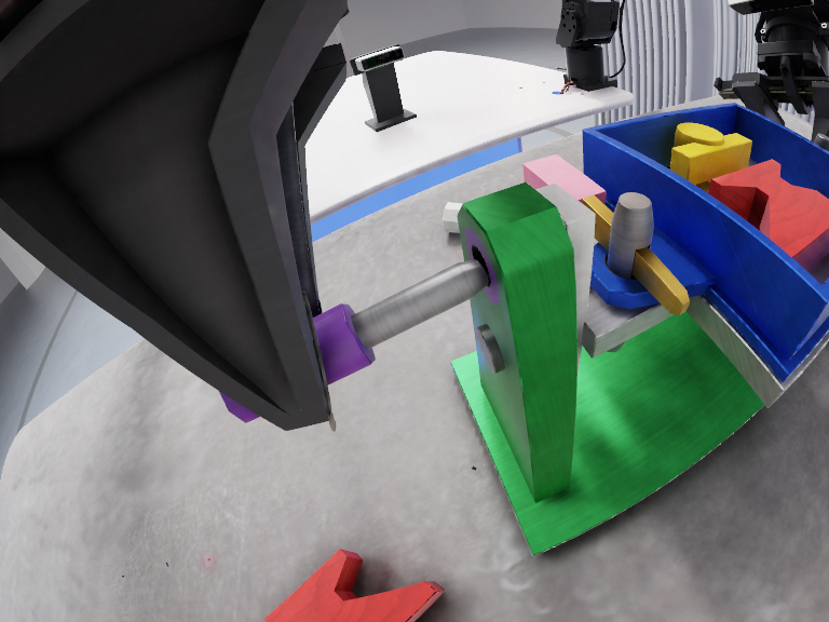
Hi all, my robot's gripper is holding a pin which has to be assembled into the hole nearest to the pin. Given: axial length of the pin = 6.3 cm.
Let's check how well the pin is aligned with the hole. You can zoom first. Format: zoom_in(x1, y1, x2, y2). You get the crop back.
zoom_in(360, 190, 580, 410)
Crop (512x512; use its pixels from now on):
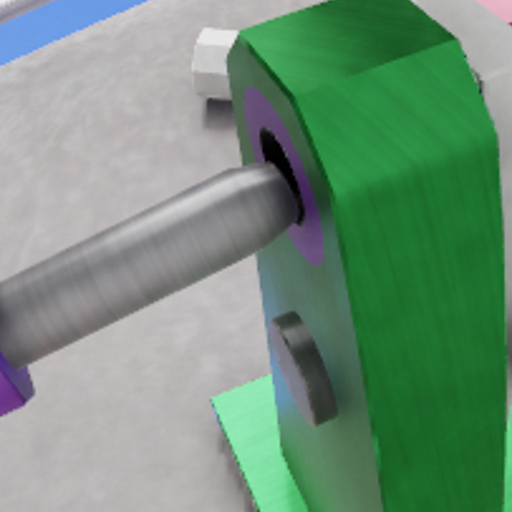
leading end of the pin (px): [285, 189]
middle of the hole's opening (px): [283, 176]
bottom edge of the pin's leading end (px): [301, 222]
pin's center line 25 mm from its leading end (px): [37, 311]
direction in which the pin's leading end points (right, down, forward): [0.90, -0.44, -0.03]

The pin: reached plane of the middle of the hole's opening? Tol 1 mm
yes
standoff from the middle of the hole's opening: 0.001 m
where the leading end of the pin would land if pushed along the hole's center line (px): [293, 186]

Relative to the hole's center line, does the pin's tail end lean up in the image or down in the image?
down

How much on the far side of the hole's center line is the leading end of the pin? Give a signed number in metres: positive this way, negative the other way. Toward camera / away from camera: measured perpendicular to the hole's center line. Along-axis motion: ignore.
-0.002

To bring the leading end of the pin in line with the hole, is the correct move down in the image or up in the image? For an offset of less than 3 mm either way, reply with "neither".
neither

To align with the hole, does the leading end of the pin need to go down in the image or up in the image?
up
